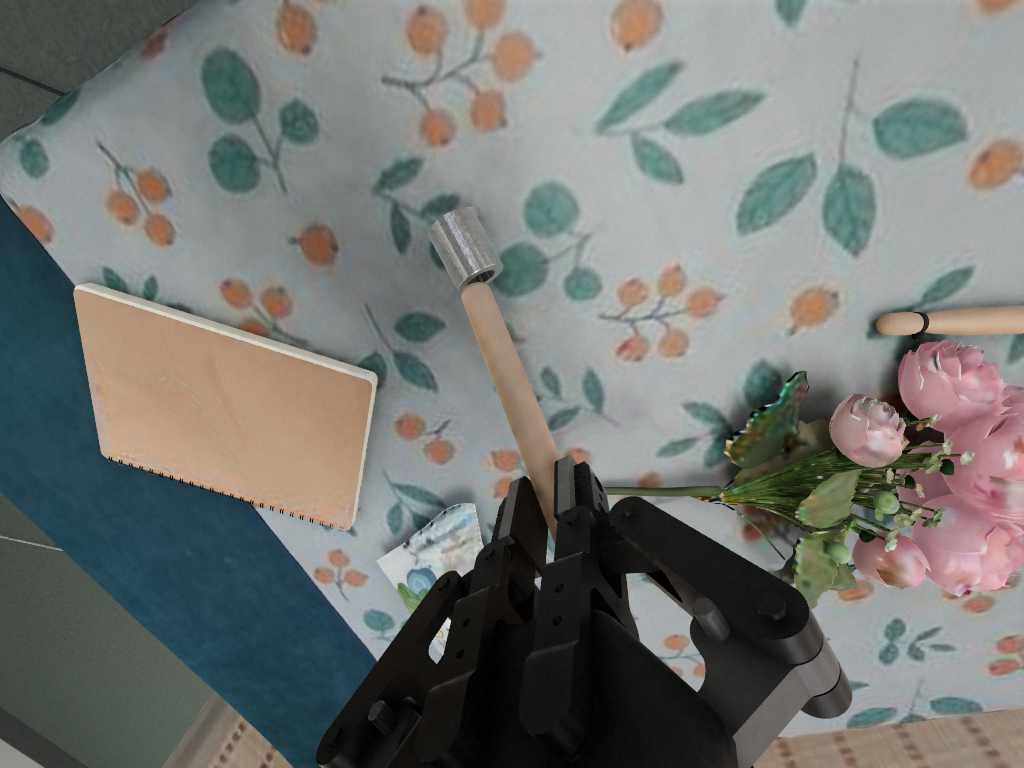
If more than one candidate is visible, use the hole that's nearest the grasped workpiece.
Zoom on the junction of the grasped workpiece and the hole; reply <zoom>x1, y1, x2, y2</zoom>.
<zoom>420, 230, 550, 360</zoom>
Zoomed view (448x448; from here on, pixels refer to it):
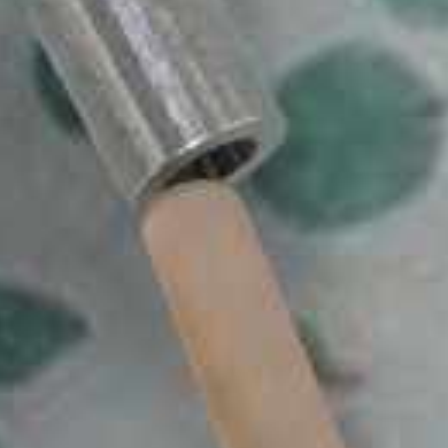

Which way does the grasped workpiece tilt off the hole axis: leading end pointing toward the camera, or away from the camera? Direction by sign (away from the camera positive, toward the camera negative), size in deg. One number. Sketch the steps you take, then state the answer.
If it were straight, the grasped workpiece would be seen about 74° from end-on
It's seen about 54° from end-on
Its tail end leans 74 - 54 = 20° toward the camera, so its leading end points away from the camera
Answer: 20

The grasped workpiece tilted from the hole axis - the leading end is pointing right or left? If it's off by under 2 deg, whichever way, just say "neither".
right

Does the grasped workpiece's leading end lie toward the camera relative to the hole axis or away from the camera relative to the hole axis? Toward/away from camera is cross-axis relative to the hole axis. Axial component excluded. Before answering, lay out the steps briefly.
Leading end at (185, 199), hole at (210, 168)
Gap along the axis ≈ 3.2 mm
Pushed straight in, it lands at (175, 182)
Its miss has a component of 5.5 px toward the camera
Scale that way ≈ 1.93 px/mm
Offset = 5.5 / 1.93 = 2.8 mm
Answer: toward

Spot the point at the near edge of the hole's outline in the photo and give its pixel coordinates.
(203, 153)

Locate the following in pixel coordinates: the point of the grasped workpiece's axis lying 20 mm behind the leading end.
(226, 303)

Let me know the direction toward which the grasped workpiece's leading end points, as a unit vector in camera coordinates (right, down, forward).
[-0.34, -0.86, 0.38]

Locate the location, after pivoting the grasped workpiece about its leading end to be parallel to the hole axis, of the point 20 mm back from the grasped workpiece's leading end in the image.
(246, 312)
